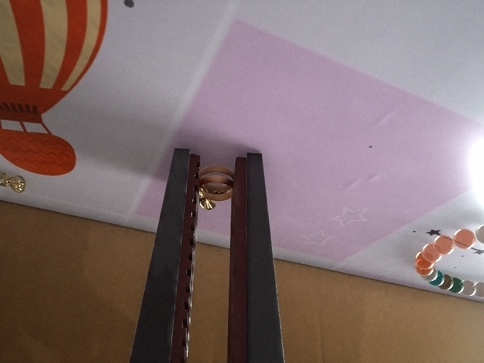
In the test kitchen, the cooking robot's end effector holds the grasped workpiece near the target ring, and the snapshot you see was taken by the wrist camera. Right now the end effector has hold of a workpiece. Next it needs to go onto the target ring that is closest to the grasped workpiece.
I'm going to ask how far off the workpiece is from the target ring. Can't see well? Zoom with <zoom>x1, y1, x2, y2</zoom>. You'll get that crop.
<zoom>170, 120, 270, 220</zoom>
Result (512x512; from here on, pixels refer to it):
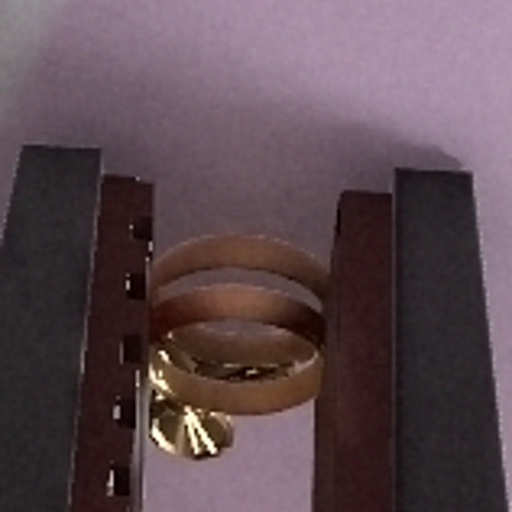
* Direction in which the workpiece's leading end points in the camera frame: [0.01, -0.84, 0.54]
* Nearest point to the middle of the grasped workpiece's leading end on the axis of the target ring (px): [244, 336]
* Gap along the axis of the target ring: 1.2 mm
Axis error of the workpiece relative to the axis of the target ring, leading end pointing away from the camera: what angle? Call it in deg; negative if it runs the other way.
0
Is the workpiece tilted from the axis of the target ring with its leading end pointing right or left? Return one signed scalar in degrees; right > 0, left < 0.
-1
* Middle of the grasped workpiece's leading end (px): [231, 337]
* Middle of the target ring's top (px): [245, 320]
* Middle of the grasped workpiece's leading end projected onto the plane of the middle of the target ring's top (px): [233, 321]
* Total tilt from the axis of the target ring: 1°
